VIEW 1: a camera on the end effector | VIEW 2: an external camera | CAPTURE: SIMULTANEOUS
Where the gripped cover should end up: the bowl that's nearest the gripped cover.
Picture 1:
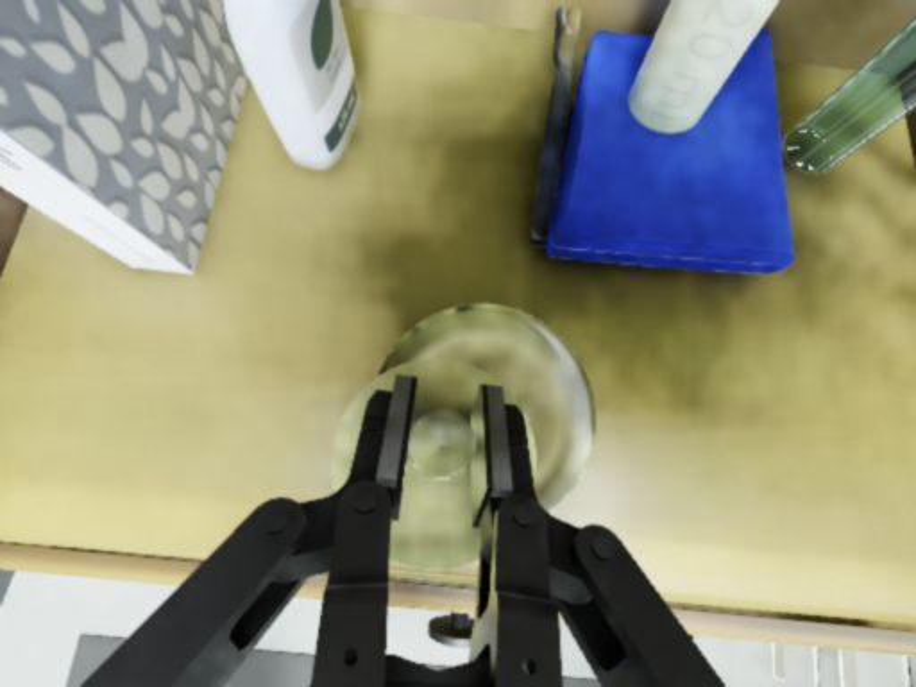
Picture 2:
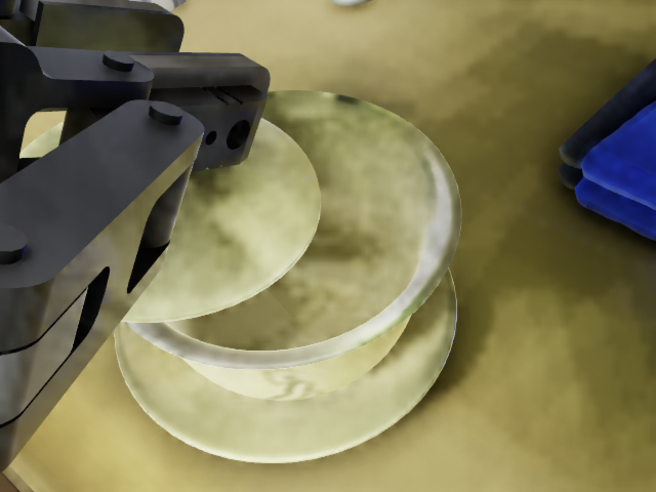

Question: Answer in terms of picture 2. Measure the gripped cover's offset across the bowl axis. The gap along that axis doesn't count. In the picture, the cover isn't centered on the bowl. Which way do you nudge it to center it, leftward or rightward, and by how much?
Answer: Rightward, 24.8 mm
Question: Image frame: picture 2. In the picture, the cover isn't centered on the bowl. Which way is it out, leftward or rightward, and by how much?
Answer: Leftward, 24.8 mm
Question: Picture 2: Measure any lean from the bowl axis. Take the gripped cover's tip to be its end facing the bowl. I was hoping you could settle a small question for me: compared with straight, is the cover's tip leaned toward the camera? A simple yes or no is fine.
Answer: Yes
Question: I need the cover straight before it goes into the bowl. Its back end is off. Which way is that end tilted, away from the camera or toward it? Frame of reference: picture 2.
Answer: Away from the camera.
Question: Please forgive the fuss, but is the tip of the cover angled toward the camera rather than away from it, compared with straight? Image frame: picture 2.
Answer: Yes
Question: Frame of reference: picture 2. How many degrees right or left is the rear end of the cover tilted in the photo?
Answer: 8° right.
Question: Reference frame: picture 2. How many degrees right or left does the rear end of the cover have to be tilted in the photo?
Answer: 8° left.
